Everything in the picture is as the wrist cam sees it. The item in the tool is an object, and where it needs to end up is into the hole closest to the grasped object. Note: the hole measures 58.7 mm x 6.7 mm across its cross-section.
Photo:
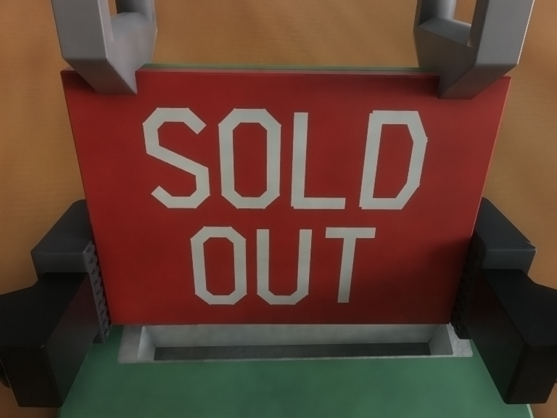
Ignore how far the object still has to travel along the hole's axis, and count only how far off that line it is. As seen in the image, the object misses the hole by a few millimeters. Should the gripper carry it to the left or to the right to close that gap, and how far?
To the right, 3.0 mm
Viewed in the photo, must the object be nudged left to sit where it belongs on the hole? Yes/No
No
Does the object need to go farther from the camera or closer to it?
Closer to the camera, by 1.4 mm.
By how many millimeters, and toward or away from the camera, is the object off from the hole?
1.4 mm away from the camera.
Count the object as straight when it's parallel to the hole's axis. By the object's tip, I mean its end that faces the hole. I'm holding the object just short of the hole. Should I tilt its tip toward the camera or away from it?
Away from the camera.
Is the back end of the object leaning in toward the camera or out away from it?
away
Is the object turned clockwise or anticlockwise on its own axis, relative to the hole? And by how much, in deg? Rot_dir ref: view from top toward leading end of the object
Clockwise, 1 deg
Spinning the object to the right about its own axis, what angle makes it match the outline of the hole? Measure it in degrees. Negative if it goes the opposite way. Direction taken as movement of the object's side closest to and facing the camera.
1
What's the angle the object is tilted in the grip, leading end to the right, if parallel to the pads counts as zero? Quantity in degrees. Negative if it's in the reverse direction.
-1
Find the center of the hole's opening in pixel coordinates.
(295, 340)
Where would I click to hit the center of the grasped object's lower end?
(281, 313)
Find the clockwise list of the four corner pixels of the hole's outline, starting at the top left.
(142, 325), (445, 320), (453, 354), (136, 360)
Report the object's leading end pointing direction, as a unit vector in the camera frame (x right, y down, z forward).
[-0.02, 0.88, 0.47]
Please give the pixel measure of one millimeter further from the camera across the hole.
5.2
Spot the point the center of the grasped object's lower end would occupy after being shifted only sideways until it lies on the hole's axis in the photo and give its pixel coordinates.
(297, 322)
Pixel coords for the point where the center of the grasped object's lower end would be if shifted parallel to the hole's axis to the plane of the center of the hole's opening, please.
(280, 331)
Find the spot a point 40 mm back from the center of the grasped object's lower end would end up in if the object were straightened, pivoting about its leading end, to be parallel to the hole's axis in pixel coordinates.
(287, 160)
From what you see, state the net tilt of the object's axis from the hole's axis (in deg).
26 deg
